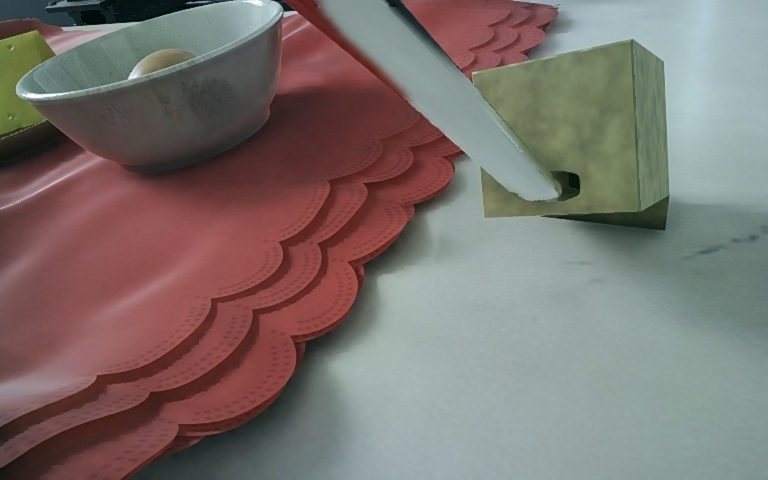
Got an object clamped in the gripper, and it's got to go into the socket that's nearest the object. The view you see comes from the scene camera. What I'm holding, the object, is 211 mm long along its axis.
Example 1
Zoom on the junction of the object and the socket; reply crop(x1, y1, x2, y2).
crop(460, 140, 620, 300)
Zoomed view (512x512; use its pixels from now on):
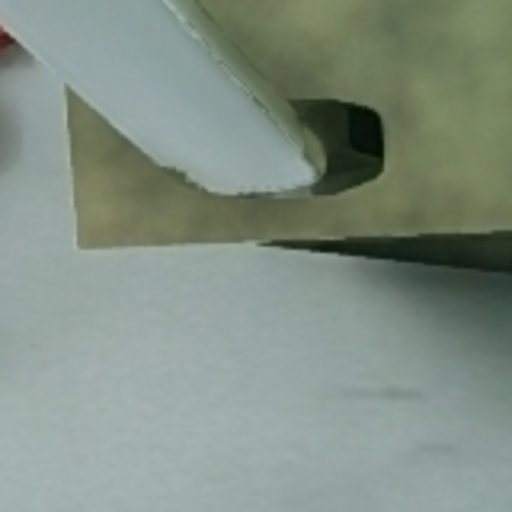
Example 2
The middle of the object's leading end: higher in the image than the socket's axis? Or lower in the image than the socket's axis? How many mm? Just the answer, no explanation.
Lower, 1.1 mm
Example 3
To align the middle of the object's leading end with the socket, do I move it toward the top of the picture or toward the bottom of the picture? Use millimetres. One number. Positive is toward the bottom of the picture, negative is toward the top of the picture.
-1.1
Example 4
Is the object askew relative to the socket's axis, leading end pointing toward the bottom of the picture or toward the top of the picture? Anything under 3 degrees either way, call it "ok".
Down
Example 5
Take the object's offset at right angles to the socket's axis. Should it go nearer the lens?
Yes
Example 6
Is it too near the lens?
No
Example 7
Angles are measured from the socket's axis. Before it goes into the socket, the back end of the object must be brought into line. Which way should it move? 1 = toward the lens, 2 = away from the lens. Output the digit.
2
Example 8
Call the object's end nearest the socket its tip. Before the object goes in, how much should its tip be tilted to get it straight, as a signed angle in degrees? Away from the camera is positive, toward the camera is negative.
-9°
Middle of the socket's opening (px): (289, 149)
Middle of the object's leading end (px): (257, 171)
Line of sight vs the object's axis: 20 degrees
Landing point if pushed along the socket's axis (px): (274, 167)
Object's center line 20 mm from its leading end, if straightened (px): (154, 196)
